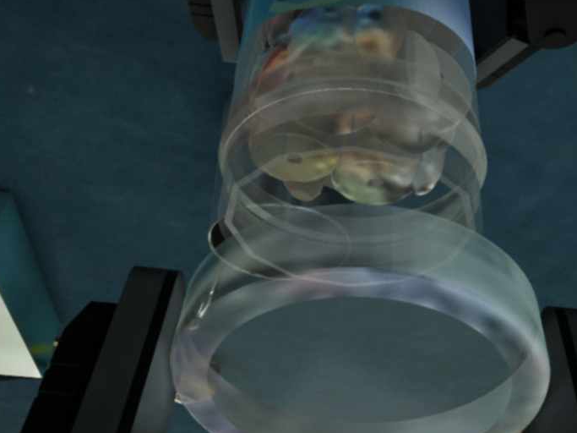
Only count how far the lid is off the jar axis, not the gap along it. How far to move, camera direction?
11.7 mm away from the camera.
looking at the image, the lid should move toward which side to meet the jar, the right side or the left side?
the left side
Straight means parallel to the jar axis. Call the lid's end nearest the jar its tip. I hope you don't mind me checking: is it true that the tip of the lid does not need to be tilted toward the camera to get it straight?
No
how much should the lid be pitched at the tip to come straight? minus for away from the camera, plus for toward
+12°
